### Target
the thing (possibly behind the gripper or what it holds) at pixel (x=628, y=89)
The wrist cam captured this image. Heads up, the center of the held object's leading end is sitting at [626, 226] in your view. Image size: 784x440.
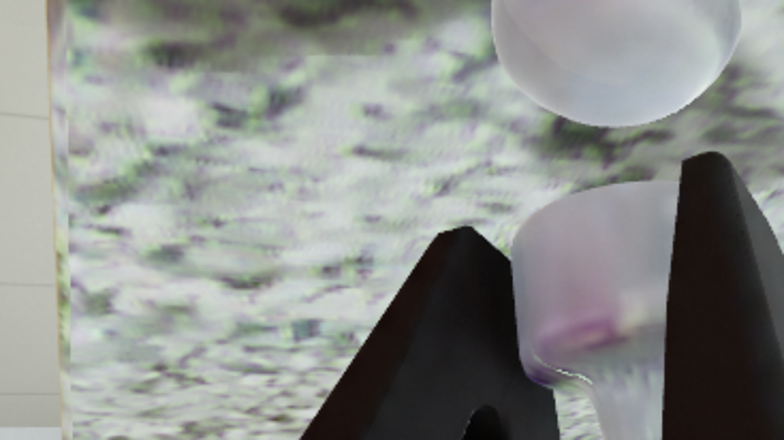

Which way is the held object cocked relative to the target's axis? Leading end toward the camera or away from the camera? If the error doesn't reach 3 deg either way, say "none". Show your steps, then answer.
If it were straight, the held object would be seen about 61° from end-on
It's seen about 68° from end-on
Its tail end leans 68 - 61 = 7° away from the camera, so its leading end points toward the camera
=> toward
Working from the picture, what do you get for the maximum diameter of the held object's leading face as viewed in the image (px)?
232 px
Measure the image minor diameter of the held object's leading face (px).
88 px
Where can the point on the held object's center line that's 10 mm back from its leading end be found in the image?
[639, 327]
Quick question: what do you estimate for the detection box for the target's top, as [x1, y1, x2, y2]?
[551, 38, 702, 133]
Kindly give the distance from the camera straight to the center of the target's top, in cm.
9.7 cm
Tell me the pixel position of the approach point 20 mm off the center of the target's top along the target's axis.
[651, 249]
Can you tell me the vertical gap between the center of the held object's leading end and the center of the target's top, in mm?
17.1 mm
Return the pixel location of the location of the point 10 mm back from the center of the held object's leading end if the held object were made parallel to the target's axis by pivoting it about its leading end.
[639, 322]
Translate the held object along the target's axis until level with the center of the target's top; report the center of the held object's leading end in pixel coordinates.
[609, 91]
